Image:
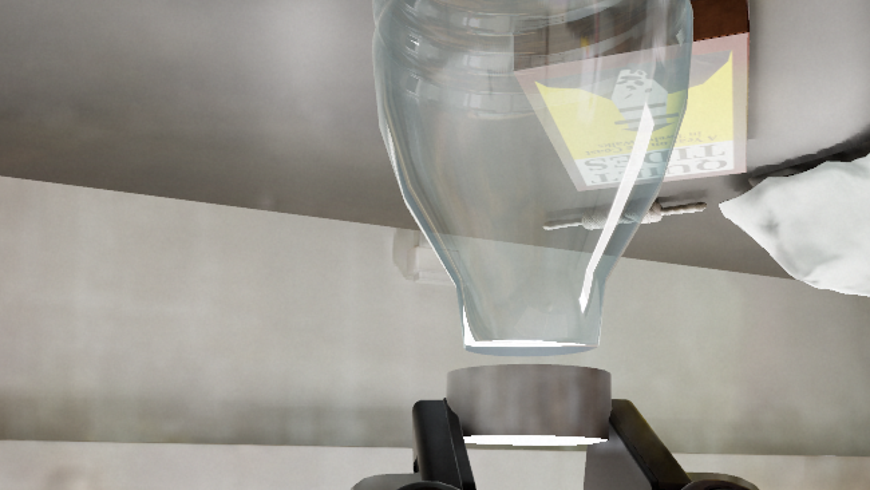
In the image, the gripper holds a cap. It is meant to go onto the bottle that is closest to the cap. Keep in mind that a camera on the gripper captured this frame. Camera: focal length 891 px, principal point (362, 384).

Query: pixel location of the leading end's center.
(527, 375)

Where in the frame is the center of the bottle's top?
(530, 347)

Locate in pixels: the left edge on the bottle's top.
(462, 348)

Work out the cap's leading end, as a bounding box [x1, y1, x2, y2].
[446, 363, 611, 384]

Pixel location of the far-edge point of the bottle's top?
(530, 356)

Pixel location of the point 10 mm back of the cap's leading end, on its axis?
(527, 429)

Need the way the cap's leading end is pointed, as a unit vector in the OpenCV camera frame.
[0.02, -0.99, 0.12]

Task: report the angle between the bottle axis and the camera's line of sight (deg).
81

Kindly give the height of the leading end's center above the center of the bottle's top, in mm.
5.8

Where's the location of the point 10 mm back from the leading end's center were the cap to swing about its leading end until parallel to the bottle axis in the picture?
(528, 429)

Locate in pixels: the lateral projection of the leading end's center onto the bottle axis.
(531, 377)

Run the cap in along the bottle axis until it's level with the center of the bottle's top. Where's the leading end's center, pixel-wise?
(526, 344)

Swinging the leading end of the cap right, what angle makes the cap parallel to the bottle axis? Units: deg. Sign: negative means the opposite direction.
-1

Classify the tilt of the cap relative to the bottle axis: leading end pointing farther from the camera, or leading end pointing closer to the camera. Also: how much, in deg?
0 deg
